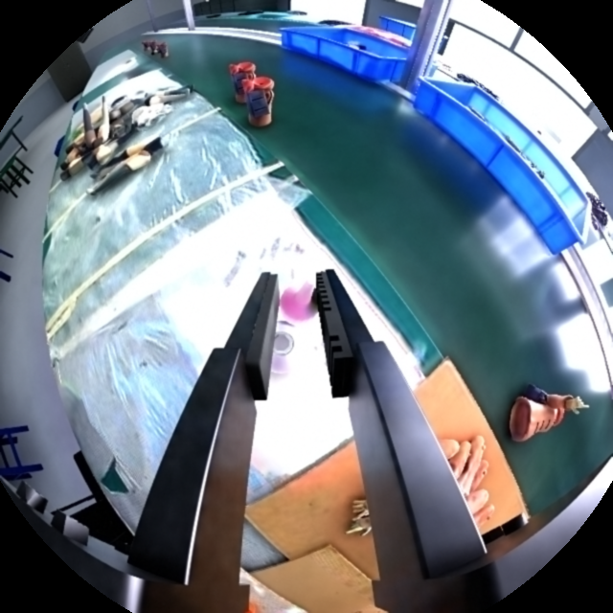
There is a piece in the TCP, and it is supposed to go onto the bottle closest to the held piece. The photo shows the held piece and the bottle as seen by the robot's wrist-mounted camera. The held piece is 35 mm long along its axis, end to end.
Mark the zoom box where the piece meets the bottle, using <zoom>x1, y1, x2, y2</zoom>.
<zoom>240, 230, 400, 390</zoom>
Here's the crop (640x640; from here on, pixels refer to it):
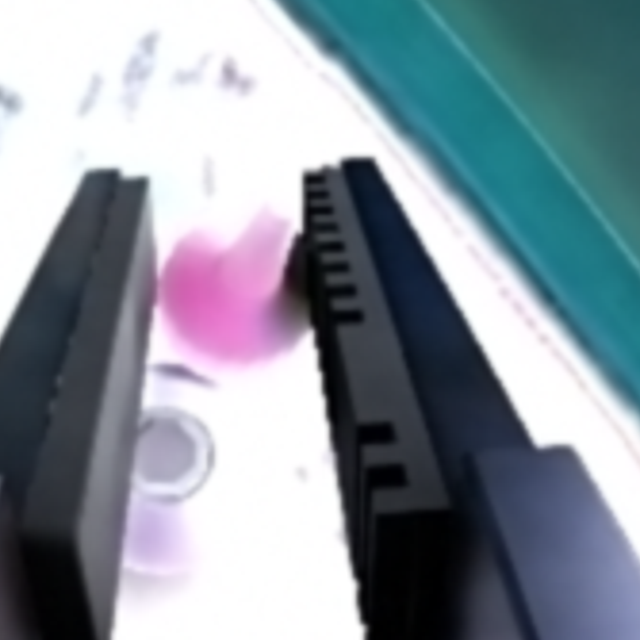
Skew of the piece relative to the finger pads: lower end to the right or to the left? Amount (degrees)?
left, 7°
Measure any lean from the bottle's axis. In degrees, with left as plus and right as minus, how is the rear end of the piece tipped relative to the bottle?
-6°
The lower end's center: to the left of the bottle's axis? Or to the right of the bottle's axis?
right
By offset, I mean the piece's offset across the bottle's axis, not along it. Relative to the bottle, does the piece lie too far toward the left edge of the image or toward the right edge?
It lies too far toward the right edge.
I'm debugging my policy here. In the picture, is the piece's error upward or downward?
Upward
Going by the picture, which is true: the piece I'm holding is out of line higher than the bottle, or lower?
higher
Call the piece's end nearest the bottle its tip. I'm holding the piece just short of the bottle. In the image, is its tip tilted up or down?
Up
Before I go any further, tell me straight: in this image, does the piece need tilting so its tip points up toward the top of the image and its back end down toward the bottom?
No
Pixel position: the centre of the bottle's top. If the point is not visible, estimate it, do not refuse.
[162, 450]
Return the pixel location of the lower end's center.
[230, 307]
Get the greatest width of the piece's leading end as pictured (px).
152 px
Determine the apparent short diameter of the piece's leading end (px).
147 px
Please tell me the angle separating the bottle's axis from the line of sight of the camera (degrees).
9°
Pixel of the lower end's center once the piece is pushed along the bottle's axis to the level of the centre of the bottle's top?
[229, 370]
